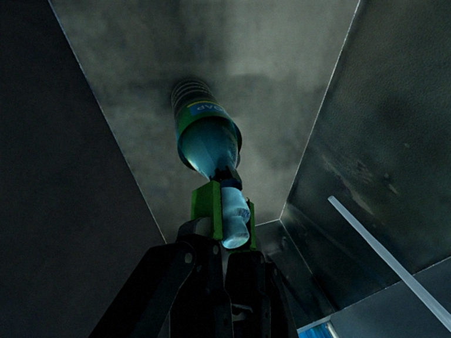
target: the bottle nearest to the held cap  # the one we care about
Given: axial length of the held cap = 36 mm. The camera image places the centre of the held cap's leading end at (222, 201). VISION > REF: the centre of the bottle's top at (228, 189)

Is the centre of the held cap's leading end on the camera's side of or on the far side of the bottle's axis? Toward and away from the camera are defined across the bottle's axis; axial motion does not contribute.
camera's side

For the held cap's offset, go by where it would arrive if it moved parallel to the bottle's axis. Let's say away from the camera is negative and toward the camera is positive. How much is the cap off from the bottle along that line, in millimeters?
+6.8 mm

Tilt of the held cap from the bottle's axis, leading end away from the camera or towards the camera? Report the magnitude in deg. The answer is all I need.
0.1° away
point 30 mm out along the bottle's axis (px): (239, 216)
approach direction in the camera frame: [-0.28, -0.62, 0.73]
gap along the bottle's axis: 15.4 mm
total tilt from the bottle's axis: 0.6°
